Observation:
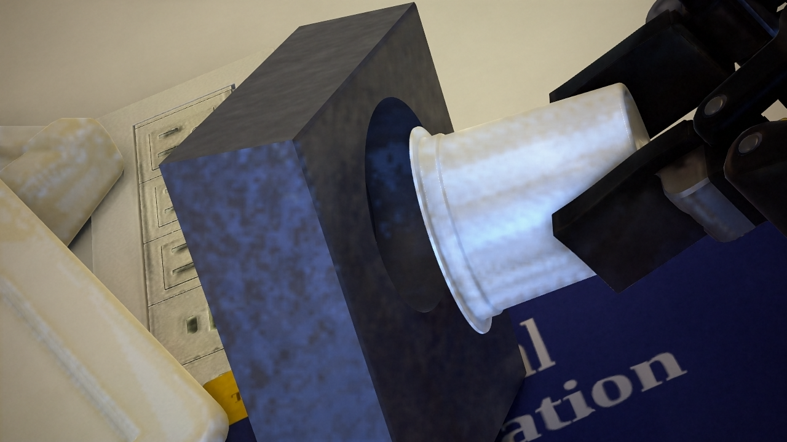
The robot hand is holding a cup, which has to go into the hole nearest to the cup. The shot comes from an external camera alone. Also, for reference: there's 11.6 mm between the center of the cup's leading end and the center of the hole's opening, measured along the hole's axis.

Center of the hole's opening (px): (409, 204)
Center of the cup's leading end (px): (449, 230)
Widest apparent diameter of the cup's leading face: 217 px
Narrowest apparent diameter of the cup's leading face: 43 px
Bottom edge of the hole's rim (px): (427, 312)
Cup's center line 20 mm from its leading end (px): (534, 202)
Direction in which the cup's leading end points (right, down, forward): [-0.92, 0.31, 0.23]
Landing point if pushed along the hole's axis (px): (401, 238)

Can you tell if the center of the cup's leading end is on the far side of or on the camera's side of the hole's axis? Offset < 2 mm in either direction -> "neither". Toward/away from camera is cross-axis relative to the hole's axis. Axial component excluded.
Camera's side

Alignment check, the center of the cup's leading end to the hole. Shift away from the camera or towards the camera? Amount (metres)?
0.0084 m away

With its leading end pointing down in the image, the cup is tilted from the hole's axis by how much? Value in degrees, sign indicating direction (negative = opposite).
8

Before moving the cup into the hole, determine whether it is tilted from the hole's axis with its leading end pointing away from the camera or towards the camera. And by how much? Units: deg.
8 deg towards
